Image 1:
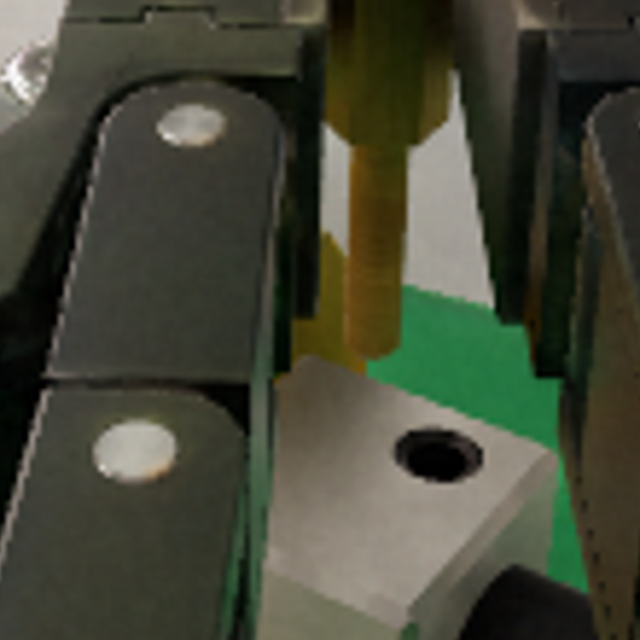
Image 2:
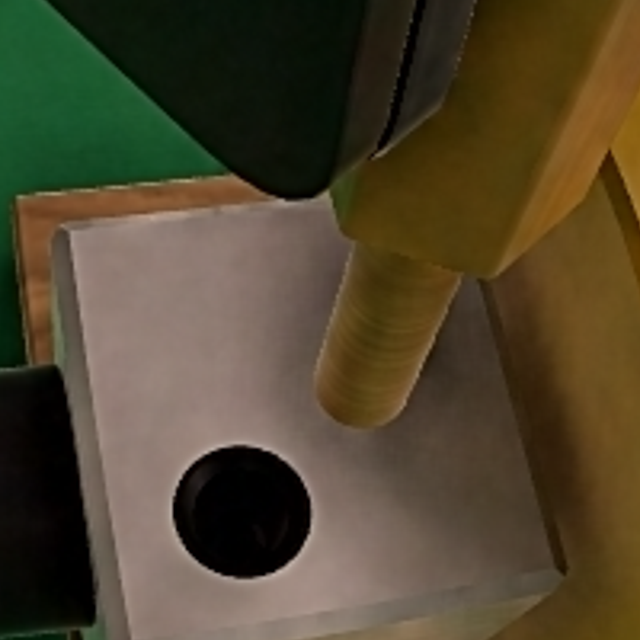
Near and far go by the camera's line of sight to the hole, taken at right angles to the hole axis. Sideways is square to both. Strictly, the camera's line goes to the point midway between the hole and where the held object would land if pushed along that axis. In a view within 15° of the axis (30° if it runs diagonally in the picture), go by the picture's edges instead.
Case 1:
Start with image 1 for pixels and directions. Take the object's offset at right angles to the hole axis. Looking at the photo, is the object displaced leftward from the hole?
Yes
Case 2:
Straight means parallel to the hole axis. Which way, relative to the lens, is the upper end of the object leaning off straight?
Toward the lens
